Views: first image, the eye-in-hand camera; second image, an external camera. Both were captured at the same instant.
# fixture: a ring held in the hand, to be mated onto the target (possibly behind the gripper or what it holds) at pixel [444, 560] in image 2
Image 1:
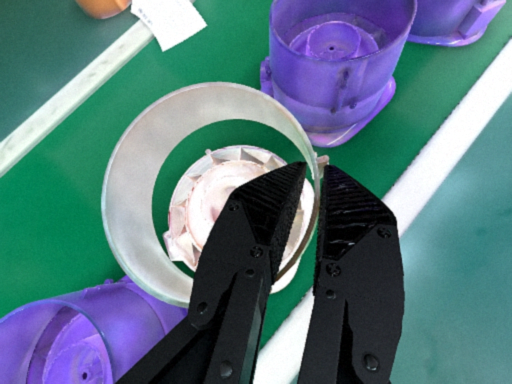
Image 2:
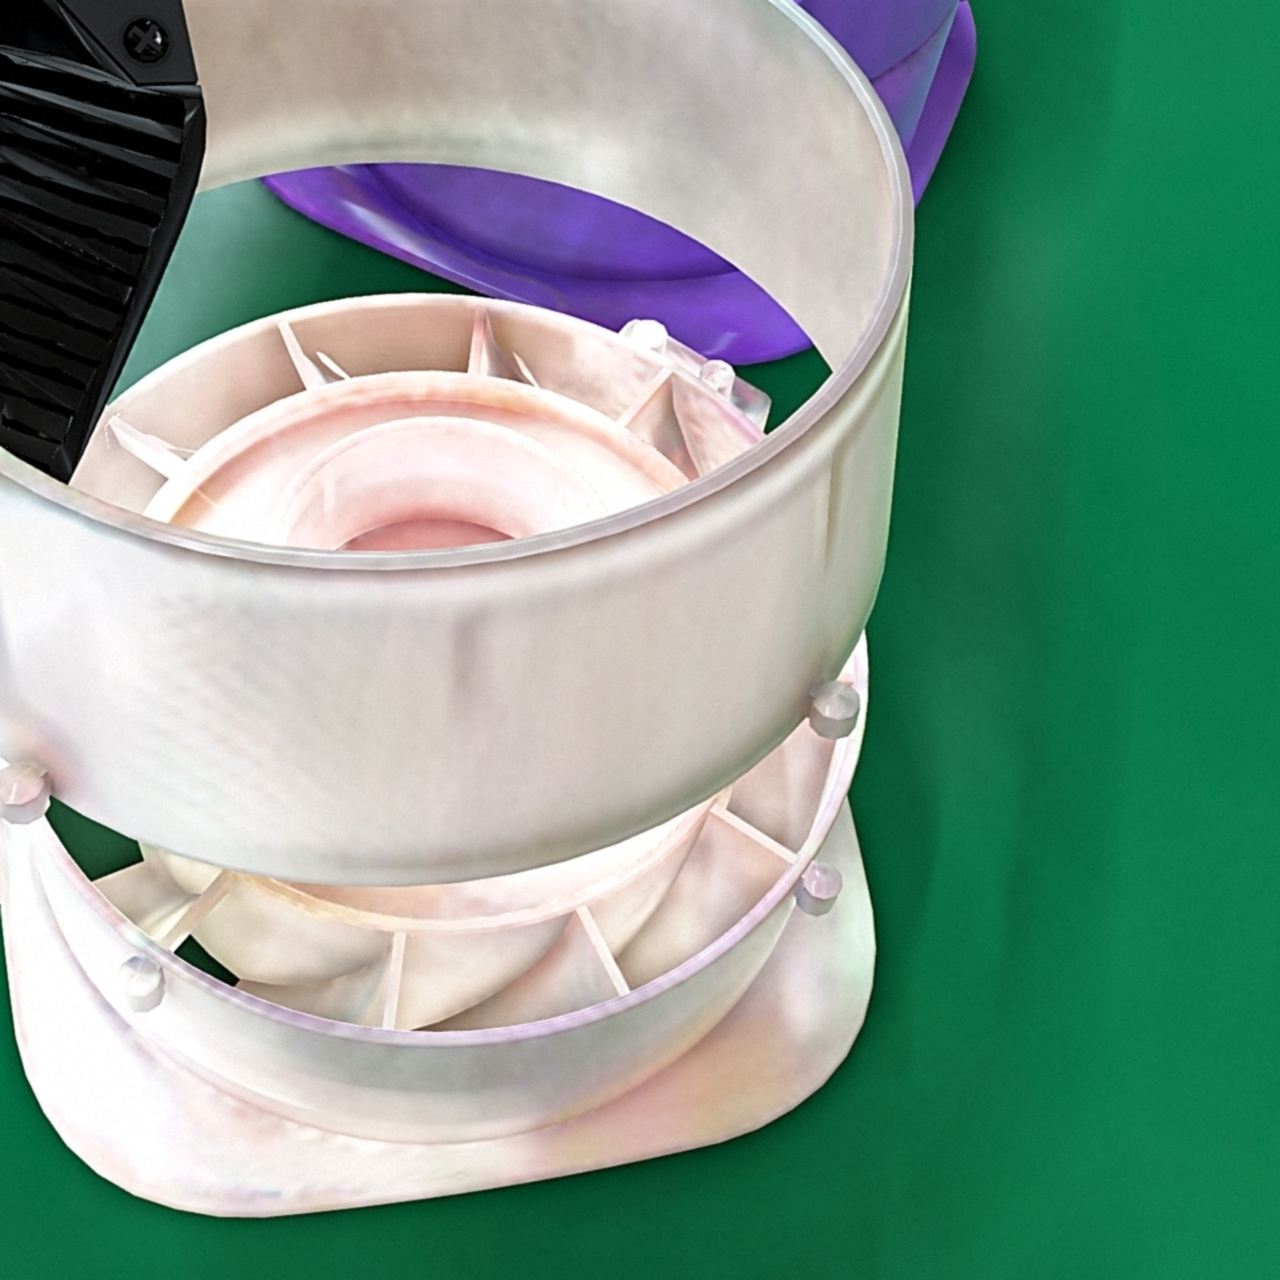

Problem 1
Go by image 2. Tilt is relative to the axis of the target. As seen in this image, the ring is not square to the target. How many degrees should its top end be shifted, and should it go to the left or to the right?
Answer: 3 degrees, to the right
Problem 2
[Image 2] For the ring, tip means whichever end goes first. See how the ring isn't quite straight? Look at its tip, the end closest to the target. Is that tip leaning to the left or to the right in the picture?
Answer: Right
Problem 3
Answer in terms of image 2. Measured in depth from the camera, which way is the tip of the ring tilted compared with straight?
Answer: Toward the camera
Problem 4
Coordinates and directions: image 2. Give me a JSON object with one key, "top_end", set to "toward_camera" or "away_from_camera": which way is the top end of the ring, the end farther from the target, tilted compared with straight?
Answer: {"top_end": "away_from_camera"}
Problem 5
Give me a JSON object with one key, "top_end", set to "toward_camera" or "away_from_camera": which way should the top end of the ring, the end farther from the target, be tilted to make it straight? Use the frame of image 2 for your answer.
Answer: {"top_end": "toward_camera"}
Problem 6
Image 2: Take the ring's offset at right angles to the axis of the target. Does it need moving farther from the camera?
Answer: Yes.
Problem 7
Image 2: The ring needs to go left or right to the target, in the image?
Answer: Right
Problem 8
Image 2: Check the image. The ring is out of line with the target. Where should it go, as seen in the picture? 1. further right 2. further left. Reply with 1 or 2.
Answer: 1
